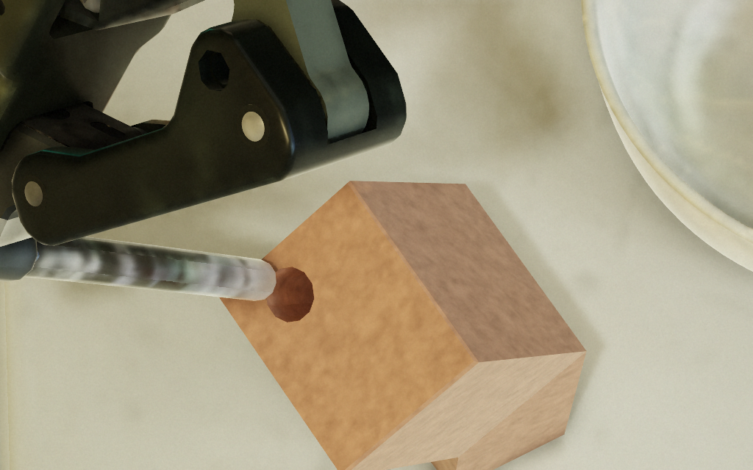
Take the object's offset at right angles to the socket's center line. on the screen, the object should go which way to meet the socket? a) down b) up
a
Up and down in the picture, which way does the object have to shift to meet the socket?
Down
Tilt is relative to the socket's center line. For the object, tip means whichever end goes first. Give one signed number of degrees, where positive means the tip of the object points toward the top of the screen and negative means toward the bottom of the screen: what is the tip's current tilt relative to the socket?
-4
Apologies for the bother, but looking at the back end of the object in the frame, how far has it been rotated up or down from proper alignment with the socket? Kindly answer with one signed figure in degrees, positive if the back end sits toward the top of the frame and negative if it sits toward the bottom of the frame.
+4°
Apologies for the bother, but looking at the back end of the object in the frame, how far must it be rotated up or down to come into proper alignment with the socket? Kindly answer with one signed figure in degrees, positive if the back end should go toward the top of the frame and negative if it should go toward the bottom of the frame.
-4°
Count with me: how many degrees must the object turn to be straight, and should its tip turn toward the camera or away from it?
2 degrees, away from the camera.
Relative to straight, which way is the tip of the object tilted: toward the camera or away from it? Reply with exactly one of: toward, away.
toward
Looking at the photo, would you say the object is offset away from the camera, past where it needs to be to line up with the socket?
Yes
